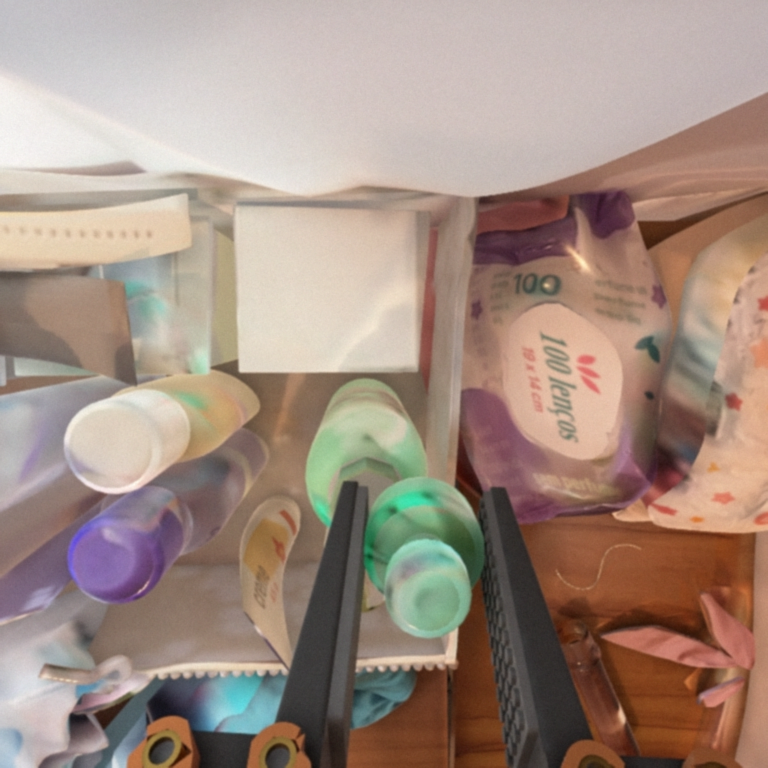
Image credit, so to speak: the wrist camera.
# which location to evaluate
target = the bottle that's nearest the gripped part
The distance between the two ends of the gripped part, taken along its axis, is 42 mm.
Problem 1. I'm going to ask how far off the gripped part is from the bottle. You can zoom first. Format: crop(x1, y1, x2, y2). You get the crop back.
crop(260, 360, 560, 660)
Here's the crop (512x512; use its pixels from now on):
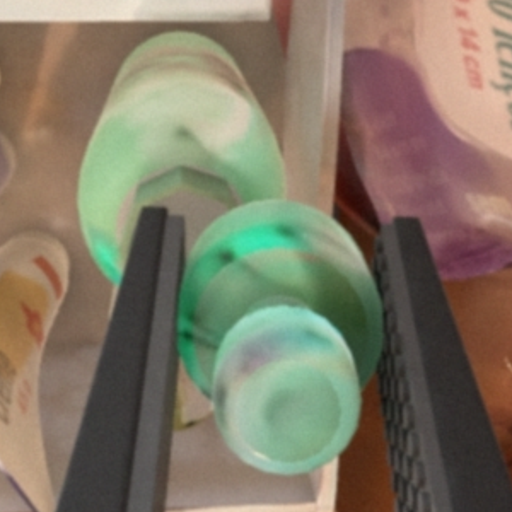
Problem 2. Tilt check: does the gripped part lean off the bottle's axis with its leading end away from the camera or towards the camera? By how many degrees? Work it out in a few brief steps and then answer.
If it were straight, the gripped part would be seen about 24° from end-on
It's seen about 21° from end-on
Its rear end leans 24 - 21 = 3° towards the camera, so its leading end points away from the camera
Answer: Away, 3°
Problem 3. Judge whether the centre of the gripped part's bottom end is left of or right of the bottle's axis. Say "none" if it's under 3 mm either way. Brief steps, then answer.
Leading end at (275, 291), bottle at (185, 247)
Gap along the axis ≈ 28.8 mm
Pushed straight on, it lands at (259, 235)
Its miss has a component of 74.3 px right
Scale that way ≈ 4.71 px/mm
Offset = 74.3 / 4.71 = 15.8 mm
Answer: Right
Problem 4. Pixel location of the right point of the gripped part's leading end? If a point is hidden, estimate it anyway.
(369, 278)
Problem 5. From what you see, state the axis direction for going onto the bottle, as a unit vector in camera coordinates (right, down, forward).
[-0.05, -0.12, 0.99]
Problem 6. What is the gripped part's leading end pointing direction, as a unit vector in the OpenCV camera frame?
[0.04, -0.07, 1.00]
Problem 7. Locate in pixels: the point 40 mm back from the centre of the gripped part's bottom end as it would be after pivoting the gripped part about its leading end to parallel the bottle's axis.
(312, 418)
